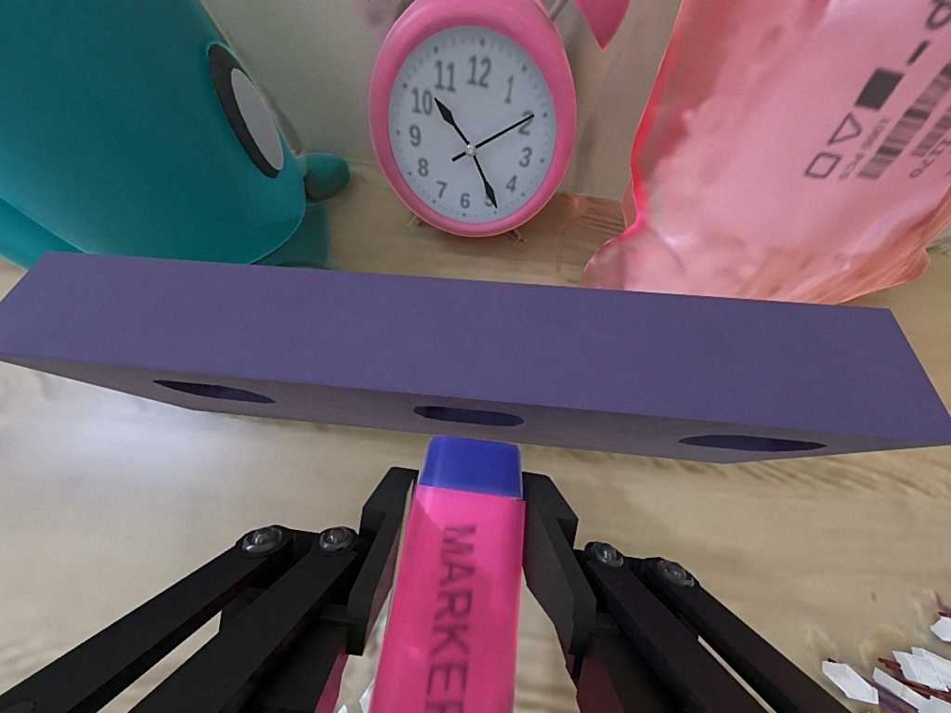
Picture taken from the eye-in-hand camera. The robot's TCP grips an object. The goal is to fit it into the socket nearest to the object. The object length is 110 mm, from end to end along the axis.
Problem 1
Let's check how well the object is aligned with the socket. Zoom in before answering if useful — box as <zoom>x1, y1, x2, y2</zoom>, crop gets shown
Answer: <zoom>250, 253, 710, 713</zoom>
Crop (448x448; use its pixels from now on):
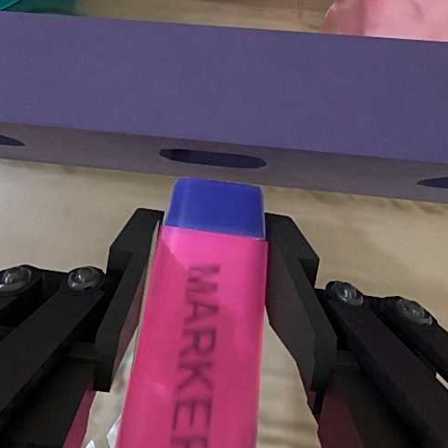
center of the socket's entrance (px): [212, 159]
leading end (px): [219, 185]
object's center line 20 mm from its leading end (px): [209, 275]
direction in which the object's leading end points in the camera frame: [0.11, -0.88, 0.46]
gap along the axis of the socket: 6.7 mm
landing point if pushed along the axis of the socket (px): [221, 160]
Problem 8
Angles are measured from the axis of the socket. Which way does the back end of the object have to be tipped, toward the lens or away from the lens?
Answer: Away from the lens
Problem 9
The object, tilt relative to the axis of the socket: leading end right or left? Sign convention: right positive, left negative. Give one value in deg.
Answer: 1
